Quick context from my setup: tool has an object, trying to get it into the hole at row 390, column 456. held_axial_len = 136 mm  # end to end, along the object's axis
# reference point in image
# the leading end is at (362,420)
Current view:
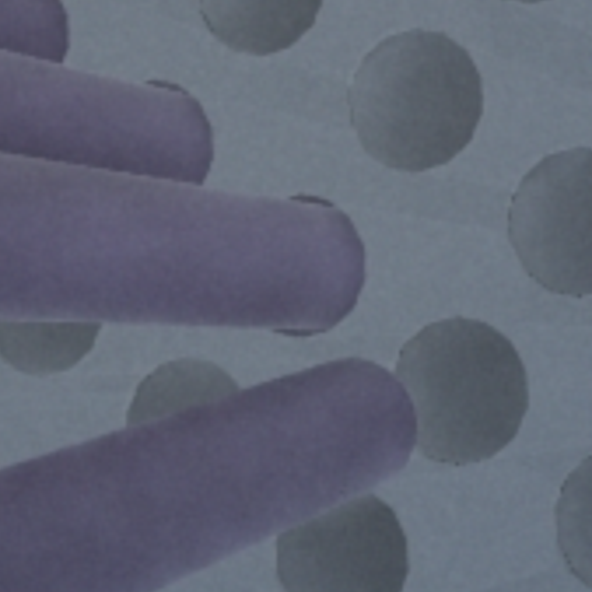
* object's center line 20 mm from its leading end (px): (240,468)
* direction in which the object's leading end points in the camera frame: [0.42, -0.01, 0.91]
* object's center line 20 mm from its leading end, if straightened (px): (249,428)
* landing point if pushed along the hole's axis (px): (378,419)

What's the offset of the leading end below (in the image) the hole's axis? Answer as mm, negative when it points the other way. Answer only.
1.6

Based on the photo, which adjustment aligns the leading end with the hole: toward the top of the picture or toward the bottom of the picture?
up

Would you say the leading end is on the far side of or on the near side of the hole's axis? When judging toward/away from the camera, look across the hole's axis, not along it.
far side

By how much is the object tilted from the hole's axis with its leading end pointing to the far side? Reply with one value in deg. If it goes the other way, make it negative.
-2

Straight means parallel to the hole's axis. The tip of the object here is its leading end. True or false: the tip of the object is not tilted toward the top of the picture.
False

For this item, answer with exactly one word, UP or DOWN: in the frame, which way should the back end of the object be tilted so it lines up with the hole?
UP
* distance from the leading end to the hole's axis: 5.7 mm
